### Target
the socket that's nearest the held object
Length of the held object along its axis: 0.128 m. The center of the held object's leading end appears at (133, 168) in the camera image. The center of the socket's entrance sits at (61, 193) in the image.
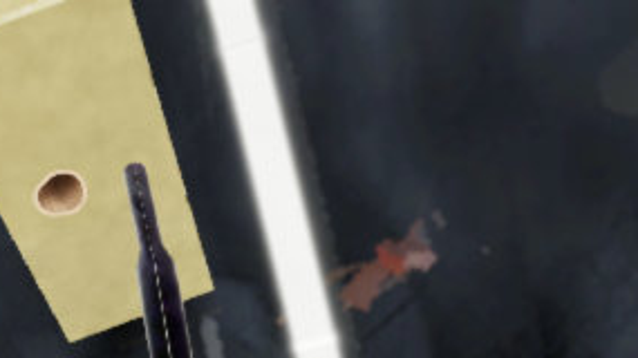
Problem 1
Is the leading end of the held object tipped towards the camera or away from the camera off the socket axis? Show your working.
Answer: If it were straight, the held object would be seen about 43° from end-on
It's seen about 59° from end-on
Its tail end leans 59 - 43 = 16° away from the camera, so its leading end points towards the camera
So: Towards

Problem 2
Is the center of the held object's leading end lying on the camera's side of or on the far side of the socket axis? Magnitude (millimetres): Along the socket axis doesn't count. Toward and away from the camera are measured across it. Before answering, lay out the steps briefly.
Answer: Leading end at (133, 168), socket at (61, 193)
Gap along the axis ≈ 13.6 mm
Pushed straight in, it lands at (98, 75)
Its miss has a component of 99.5 px towards the camera
Scale that way ≈ 7.89 px/mm
Offset = 99.5 / 7.89 = 12.6 mm
So: 12.6 mm to the camera's side

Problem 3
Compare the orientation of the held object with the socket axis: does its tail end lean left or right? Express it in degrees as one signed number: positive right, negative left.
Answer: -6

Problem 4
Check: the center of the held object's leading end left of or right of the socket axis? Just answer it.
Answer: Right

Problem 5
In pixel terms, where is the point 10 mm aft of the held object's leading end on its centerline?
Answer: (155, 267)

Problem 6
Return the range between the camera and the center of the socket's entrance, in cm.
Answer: 11.1 cm

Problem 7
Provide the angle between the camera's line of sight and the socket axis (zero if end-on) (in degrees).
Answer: 43
